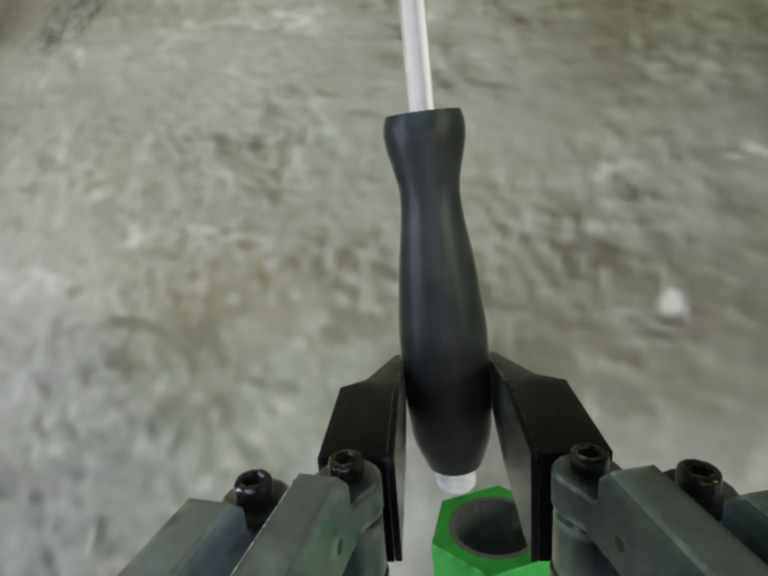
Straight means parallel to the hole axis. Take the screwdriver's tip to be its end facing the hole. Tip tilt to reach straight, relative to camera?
3° toward the camera.

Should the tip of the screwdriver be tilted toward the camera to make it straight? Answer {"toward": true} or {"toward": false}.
{"toward": true}

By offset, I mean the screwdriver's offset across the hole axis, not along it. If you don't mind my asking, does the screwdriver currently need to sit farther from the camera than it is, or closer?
farther

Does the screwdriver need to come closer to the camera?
No.

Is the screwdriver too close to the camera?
Yes.

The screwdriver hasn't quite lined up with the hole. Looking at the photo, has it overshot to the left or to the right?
It has overshot to the left.
